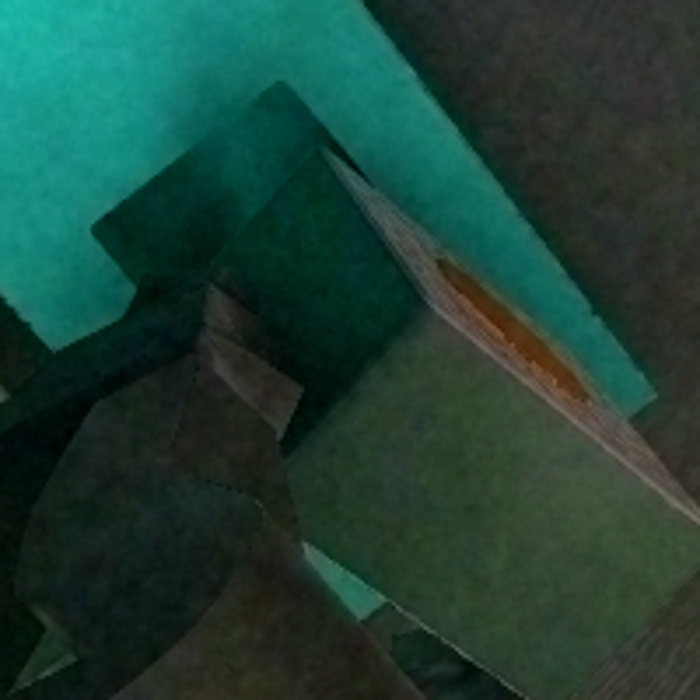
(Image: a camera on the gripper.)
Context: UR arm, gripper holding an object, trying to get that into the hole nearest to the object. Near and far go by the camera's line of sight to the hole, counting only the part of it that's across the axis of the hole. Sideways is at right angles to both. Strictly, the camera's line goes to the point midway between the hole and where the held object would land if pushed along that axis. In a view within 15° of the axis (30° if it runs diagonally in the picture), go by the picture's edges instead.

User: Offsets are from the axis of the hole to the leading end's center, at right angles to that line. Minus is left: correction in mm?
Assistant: -4.7 mm

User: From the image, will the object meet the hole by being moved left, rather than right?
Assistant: Yes

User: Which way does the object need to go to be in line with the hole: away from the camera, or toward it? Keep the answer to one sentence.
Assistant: It needs to go toward the camera.

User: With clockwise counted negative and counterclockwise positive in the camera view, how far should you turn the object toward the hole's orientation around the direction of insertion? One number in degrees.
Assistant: -11°

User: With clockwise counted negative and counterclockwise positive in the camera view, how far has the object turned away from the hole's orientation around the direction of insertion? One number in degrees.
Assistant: +11°

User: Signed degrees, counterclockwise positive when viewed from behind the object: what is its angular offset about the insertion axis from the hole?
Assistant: +11

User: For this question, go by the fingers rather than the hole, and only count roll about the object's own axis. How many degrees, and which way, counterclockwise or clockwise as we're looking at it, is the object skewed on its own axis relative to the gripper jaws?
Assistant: 13 degrees counterclockwise

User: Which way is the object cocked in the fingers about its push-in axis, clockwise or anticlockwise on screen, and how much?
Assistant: anticlockwise, 13°
